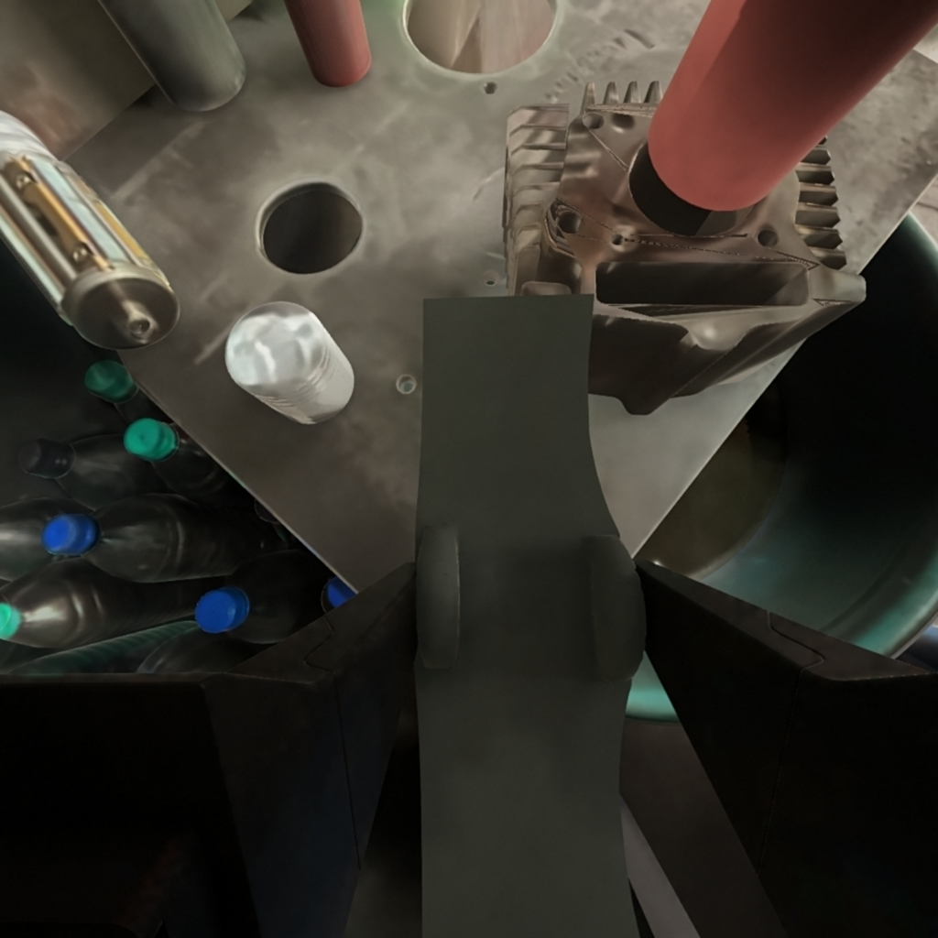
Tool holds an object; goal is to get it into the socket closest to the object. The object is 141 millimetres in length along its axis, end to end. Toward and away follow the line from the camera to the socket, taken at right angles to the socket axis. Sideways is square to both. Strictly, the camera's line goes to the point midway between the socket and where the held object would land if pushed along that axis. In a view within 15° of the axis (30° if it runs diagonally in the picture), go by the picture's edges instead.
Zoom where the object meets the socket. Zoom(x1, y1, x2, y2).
zoom(480, 0, 910, 430)
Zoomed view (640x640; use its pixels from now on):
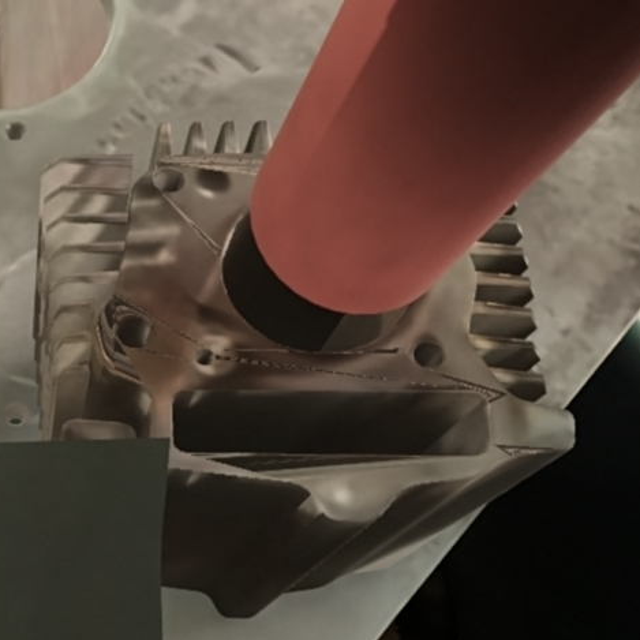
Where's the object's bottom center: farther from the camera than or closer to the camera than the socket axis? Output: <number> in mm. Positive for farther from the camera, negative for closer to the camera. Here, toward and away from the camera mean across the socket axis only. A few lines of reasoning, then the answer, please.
Bottom at (352, 218), socket at (318, 267)
Gap along the axis ≈ 18.1 mm
Pushed straight in, it lands at (312, 286)
Its miss has a component of 19.5 px closer to the camera
Scale that way ≈ 3.48 px/mm
Offset = 19.5 / 3.48 = 5.6 mm
=> -5.6
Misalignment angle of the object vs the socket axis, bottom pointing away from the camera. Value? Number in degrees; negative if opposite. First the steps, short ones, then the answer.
If it were straight, the object would be seen about 52° from end-on
It's seen about 51° from end-on
Its back end leans 52 - 51 = 1° closer to the camera, so its bottom points farther from the camera
=> +1
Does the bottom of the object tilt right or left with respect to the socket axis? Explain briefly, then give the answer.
Bottom at (352, 218)
30 mm back along its center line: (461, 66)
If it were straight, that would be at (446, 56)
The difference has a component of 18.2 px right
At about 5.87 px/mm, that's 18.2 / 5.87 = 3.1 mm
Its back end leans asin(3.1 / 30) = 6° that way, so its bottom points left
=> Left
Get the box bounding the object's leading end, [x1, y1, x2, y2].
[250, 125, 452, 314]
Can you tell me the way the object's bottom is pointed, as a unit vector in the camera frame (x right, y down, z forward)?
[-0.05, 0.12, 0.99]
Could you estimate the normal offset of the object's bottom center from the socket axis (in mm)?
5.7 mm
